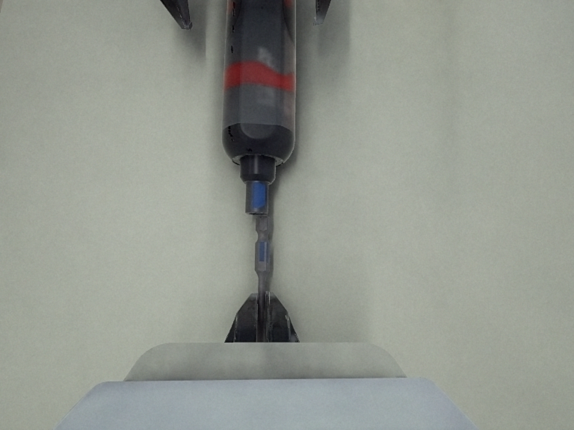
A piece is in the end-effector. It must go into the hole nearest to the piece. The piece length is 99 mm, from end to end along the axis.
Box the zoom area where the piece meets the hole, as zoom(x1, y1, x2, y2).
zoom(220, 200, 320, 300)
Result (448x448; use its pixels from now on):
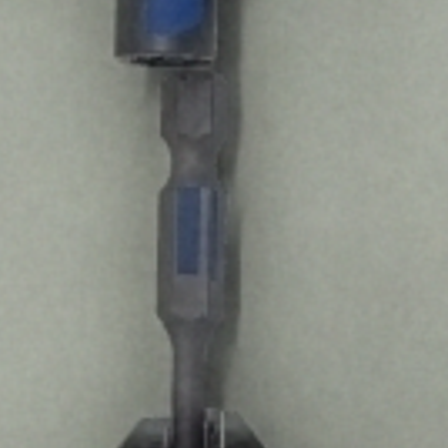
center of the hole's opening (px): [165, 61]
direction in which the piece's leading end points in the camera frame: [0.01, -0.98, 0.18]
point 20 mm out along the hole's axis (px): [160, 259]
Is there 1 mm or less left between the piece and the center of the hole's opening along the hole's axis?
yes
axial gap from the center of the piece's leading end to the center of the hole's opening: 0.4 mm
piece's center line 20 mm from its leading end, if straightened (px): [190, 262]
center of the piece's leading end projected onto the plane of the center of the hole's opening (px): [195, 70]
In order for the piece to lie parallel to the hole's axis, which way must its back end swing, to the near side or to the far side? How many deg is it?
far side, 4°
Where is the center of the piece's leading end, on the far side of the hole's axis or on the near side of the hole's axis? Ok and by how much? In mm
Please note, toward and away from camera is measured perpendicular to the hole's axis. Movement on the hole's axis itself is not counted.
Can't tell exactly from this view: somewhere between 2.0 mm to the near side and 10.0 mm to the far side. A closer look or another angle would help.
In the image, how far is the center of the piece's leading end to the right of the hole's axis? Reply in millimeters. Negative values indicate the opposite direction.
+3.2
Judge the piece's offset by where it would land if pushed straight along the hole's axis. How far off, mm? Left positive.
-3.2 mm
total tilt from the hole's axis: 4°
